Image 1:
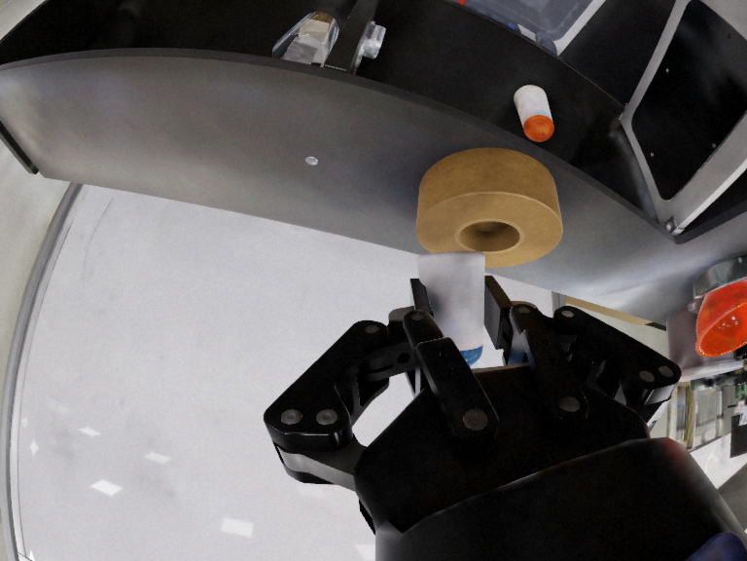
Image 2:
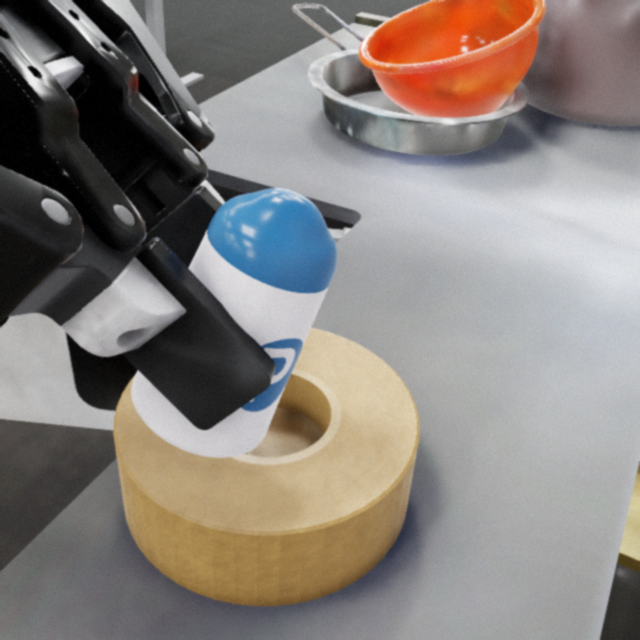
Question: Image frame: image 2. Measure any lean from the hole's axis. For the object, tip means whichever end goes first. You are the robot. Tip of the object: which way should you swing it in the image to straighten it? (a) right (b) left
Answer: a
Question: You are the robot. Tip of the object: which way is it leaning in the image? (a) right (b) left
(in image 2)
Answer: b
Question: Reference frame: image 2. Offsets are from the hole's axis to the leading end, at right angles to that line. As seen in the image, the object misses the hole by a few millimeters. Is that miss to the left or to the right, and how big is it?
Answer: To the left, 18.4 mm
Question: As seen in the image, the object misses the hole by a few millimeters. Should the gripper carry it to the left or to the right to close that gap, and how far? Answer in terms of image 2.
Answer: To the right, 18.4 mm
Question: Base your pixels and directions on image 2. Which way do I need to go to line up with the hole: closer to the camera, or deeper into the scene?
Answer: Deeper into the scene.
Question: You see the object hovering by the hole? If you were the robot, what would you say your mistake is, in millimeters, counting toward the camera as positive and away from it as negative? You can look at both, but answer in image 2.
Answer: +20.4 mm
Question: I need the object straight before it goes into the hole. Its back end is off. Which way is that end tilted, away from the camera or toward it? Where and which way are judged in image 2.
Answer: Away from the camera.
